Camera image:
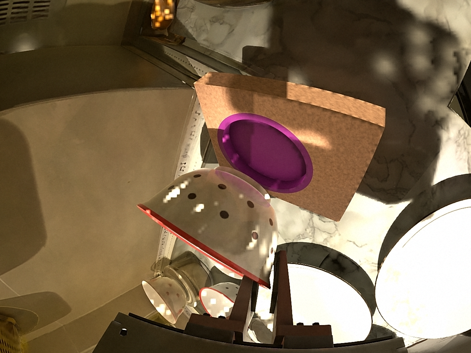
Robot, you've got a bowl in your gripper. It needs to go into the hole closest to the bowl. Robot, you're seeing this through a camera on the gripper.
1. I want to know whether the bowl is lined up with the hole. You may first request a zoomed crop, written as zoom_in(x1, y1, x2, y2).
zoom_in(140, 90, 390, 340)
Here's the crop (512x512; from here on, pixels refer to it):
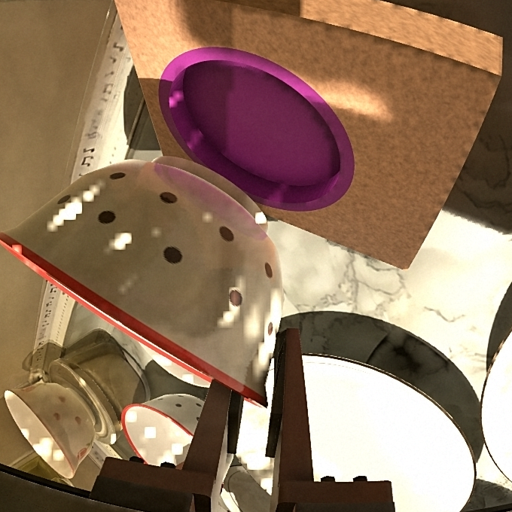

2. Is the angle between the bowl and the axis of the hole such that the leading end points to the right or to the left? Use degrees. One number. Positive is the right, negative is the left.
-2

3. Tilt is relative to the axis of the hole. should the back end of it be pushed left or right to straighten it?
left

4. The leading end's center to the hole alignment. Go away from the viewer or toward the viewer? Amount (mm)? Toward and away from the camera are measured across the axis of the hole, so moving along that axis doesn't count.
toward, 15.6 mm

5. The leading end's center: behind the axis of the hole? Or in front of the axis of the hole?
behind

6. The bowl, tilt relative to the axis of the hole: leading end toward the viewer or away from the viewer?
toward
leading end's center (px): [207, 200]
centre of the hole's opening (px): [249, 139]
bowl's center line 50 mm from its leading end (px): [139, 307]
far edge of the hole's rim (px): [223, 178]
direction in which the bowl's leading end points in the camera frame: [0.50, -0.77, 0.39]
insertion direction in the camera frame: [0.52, -0.72, 0.46]
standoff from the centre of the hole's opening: 25.0 mm
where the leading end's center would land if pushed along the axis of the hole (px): [237, 156]
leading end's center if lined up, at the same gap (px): [218, 185]
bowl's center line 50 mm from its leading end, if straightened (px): [136, 303]
